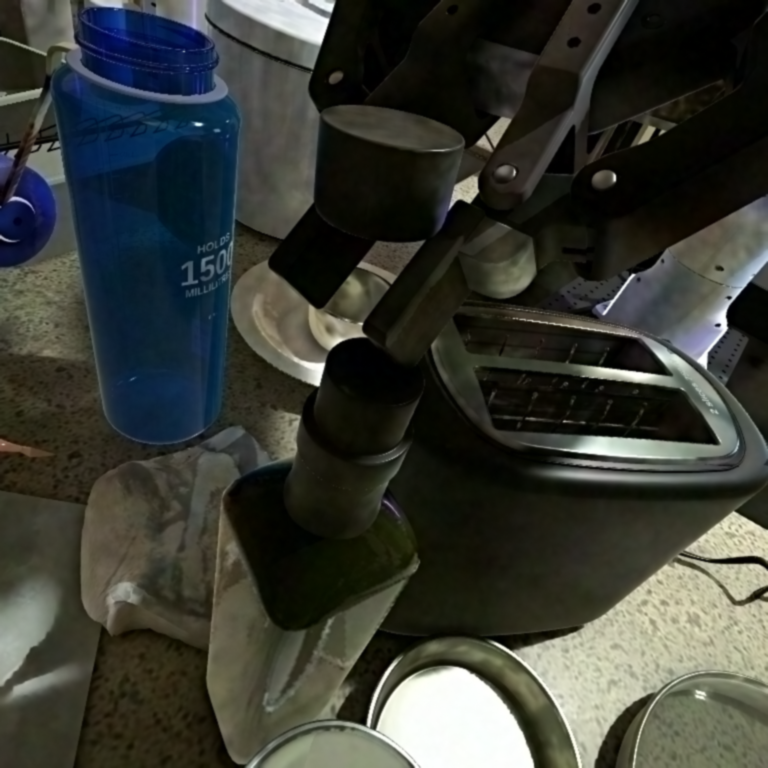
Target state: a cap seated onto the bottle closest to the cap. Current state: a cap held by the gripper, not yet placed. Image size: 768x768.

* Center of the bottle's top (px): [376, 369]
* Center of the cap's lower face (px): [379, 214]
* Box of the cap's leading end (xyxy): [313, 189, 442, 244]
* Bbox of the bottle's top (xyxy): [326, 336, 425, 406]
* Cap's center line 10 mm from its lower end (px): [386, 170]
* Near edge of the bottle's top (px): [367, 404]
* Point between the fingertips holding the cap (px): [337, 320]
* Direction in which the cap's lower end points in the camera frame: [-0.16, 0.75, 0.64]
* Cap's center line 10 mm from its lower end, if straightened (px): [391, 172]
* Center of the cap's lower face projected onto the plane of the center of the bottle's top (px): [351, 314]
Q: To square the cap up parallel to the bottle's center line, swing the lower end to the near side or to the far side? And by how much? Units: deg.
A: Far side, 2°
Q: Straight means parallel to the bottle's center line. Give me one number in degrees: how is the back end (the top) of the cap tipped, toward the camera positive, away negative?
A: -2°
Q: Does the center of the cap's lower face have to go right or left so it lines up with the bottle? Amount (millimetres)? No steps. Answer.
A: Right, 10.1 mm
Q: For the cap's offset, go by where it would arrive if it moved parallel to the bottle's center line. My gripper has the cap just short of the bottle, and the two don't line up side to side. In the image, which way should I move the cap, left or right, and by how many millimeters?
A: Right, 10.1 mm
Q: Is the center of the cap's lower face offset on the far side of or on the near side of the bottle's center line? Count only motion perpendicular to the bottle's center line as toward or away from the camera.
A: Far side
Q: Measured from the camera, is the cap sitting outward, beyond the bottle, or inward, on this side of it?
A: Outward
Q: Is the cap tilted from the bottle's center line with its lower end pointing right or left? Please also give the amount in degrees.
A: Right, 6°
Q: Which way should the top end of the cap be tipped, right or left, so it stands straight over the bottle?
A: It should be tipped right.
